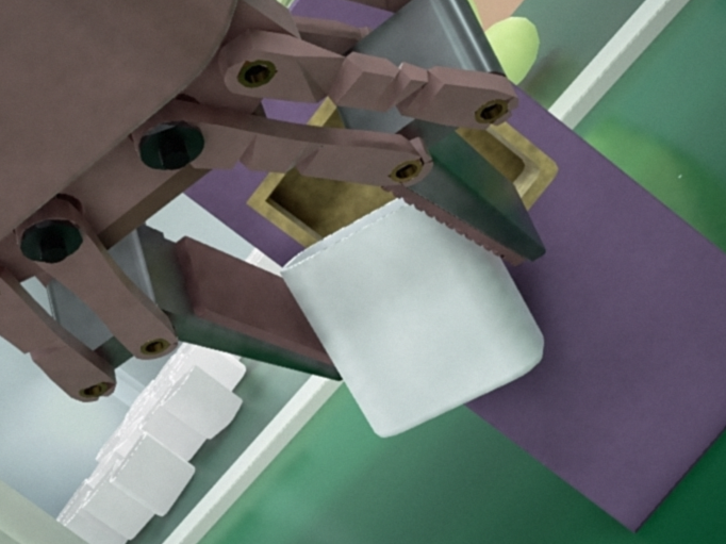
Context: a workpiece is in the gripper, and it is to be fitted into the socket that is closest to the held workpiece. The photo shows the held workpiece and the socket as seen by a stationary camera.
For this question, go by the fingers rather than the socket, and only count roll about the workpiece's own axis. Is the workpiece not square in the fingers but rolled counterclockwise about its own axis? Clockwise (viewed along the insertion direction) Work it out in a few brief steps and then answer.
Across its leading end, its midline runs from (376, 210) to (467, 370)
Square in the fingers, that would run from (367, 215) to (476, 366)
So it's rolled about 6° clockwise
Answer: no
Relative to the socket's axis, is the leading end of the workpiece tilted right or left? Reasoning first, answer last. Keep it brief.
Leading end at (422, 291)
20 mm back along its center line: (410, 312)
If it were straight, that would be at (434, 307)
The difference has a component of 23.5 px left
At about 4.42 px/mm, that's 23.5 / 4.42 = 5.3 mm
Its rear end leans asin(5.3 / 20) = 15° that way, so its leading end points right
Answer: right
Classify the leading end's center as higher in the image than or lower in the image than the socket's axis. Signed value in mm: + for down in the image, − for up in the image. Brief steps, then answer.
Leading end at (422, 291), socket at (404, 184)
Gap along the axis ≈ 10.2 mm
Pushed straight in, it lands at (416, 283)
Its miss has a component of 98.7 px down in the image
Scale that way ≈ 3.99 px/mm
Offset = 98.7 / 3.99 = 24.7 mm
Answer: 24.7
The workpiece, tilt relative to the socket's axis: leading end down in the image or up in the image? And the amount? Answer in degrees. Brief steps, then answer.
Leading end at (422, 291)
20 mm back along its center line: (410, 312)
If it were straight, that would be at (434, 307)
The difference has a component of 5.4 px down in the image
At about 4.34 px/mm, that's 5.4 / 4.34 = 1.2 mm
Its rear end leans asin(1.2 / 20) = 3° that way, so its leading end points up in the image
Answer: 3° up
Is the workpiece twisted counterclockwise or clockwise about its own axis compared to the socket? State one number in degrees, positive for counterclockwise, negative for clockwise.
-22
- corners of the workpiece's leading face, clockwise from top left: (312, 245), (442, 173), (535, 338), (402, 402)
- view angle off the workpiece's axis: 16°
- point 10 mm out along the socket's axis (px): (409, 188)
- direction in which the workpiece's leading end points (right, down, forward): [0.26, -0.24, 0.94]
